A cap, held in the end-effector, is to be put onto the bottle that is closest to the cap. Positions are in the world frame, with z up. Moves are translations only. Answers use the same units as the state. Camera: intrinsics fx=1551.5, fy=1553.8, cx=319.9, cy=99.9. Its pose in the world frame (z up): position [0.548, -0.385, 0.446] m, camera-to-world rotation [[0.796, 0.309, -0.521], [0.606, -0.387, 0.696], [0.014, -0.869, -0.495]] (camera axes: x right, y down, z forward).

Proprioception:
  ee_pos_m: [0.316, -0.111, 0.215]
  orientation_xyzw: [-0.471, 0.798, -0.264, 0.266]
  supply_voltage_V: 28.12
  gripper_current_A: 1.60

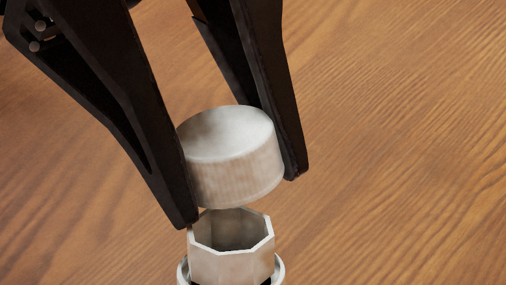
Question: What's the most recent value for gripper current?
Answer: 1.60 A

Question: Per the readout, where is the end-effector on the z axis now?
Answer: 0.215 m

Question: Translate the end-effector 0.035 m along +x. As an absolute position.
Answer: [0.351, -0.111, 0.215]

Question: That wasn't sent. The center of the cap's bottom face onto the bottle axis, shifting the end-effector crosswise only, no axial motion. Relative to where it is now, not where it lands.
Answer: [0.010, -0.012, 0.000]
